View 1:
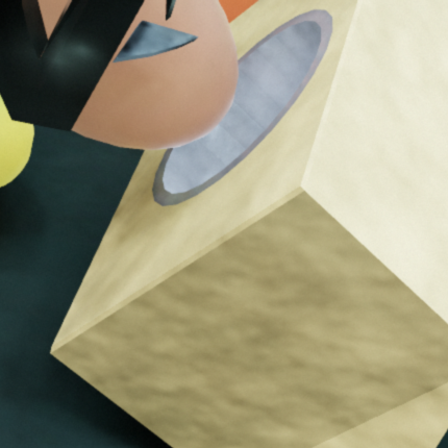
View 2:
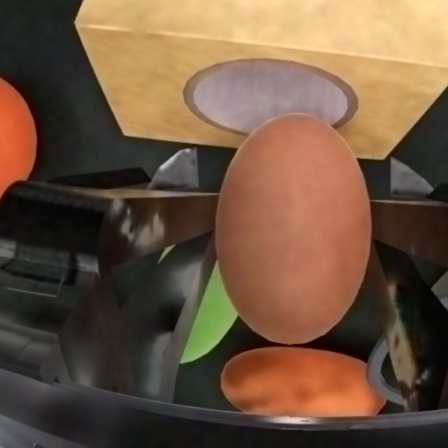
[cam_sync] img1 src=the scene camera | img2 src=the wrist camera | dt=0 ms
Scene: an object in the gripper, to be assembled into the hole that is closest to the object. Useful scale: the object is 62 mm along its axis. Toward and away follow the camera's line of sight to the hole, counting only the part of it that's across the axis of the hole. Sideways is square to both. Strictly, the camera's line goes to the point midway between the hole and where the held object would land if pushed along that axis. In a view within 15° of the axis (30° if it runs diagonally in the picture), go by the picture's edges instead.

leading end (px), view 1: (221, 119)
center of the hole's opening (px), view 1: (240, 105)
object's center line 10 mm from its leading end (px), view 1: (178, 84)
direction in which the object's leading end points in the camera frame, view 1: [0.73, 0.59, 0.34]
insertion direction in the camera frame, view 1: [0.68, 0.63, 0.38]
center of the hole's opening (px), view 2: (270, 105)
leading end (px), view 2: (298, 116)
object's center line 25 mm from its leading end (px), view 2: (295, 204)
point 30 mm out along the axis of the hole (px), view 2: (264, 208)
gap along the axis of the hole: 2.8 mm
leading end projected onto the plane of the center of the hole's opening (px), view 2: (298, 107)
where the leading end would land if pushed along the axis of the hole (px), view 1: (232, 129)
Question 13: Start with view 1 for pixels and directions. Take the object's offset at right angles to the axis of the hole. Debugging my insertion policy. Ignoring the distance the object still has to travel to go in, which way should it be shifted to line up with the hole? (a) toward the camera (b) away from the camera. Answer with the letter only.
b
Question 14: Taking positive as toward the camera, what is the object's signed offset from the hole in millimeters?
+6.8 mm
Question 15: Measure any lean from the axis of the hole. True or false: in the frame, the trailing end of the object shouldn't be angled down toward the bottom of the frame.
True
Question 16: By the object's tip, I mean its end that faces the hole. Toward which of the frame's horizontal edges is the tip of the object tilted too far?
Toward the top edge
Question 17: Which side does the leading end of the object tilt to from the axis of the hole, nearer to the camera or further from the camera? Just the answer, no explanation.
nearer
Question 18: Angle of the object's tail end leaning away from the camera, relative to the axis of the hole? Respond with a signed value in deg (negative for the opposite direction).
2
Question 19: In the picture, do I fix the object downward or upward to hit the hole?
Fix it upward in the picture.
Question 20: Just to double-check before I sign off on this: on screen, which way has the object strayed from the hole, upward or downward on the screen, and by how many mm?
Downward, 4.3 mm
